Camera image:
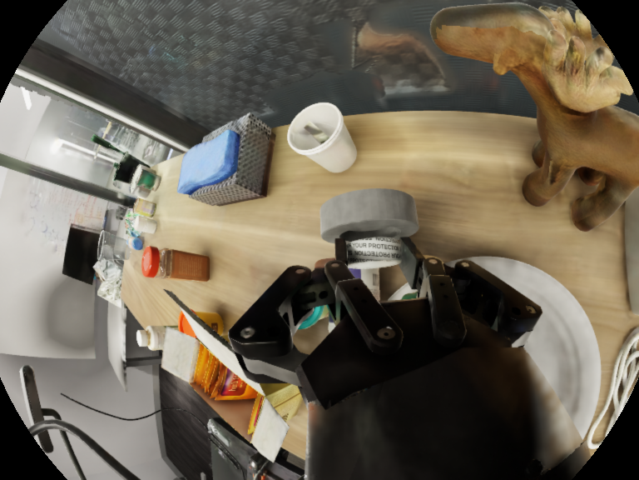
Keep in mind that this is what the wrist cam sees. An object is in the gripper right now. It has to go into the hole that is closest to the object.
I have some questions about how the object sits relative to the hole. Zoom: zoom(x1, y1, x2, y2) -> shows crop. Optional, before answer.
zoom(310, 200, 430, 320)
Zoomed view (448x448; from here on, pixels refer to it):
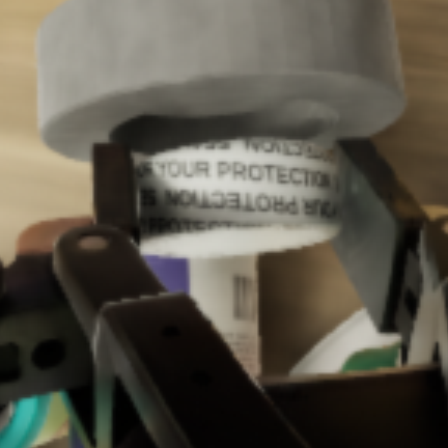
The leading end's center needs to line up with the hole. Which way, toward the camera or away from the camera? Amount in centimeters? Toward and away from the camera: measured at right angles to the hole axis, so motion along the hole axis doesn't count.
Unclear from this view: somewhere between 0.40 cm toward and 0.70 cm away. I'd look again from closer, or from another side.
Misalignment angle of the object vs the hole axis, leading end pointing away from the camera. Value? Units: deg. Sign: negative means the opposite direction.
1
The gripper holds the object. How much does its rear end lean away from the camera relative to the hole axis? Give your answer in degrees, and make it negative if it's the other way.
-1
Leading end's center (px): (231, 163)
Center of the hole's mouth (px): (224, 130)
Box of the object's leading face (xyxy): [129, 135, 332, 185]
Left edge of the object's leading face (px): (130, 171)
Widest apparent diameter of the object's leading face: 204 px
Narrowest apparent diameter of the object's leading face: 46 px
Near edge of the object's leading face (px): (229, 137)
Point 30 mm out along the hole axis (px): (236, 283)
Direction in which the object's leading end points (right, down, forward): [-0.03, -0.97, 0.25]
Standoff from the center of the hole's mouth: 0.76 cm
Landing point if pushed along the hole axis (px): (228, 124)
